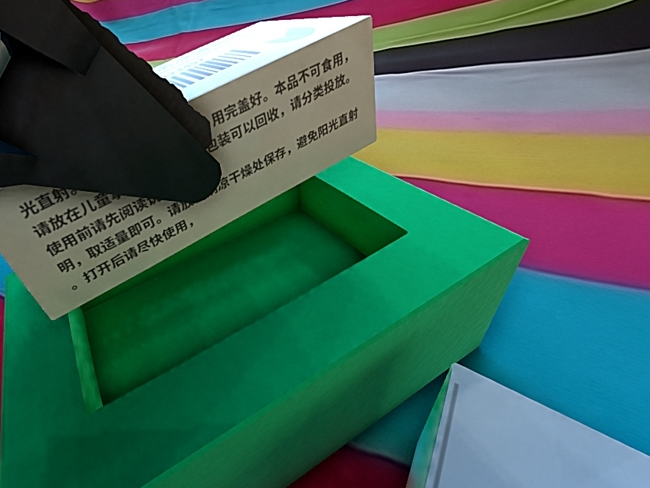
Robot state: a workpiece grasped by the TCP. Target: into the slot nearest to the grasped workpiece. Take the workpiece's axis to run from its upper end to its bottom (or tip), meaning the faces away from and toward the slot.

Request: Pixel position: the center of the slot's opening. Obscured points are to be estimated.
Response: (223,255)
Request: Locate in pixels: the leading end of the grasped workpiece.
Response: (195,188)
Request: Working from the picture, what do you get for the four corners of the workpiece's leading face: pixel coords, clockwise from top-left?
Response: (46,226), (277,110), (378,142), (52,325)
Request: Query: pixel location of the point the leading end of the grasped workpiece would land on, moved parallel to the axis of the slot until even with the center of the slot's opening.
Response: (204,233)
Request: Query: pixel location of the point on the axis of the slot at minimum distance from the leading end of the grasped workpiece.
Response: (215,207)
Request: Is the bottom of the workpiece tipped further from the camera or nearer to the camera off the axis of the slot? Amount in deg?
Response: Nearer, 3°
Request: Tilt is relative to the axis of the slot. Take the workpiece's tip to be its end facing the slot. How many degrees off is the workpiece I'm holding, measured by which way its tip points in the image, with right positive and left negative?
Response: 7°
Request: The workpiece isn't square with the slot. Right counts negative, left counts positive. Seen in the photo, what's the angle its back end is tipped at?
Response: 7°
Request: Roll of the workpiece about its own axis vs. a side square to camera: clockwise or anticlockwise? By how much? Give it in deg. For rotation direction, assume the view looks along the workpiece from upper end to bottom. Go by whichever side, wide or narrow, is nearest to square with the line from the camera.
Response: Anticlockwise, 15°
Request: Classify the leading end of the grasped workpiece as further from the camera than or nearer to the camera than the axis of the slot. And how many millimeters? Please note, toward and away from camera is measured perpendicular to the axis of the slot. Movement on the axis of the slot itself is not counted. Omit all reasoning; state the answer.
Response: Further, 8.0 mm
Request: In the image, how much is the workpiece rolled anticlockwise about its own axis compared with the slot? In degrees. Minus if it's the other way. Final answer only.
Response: -1
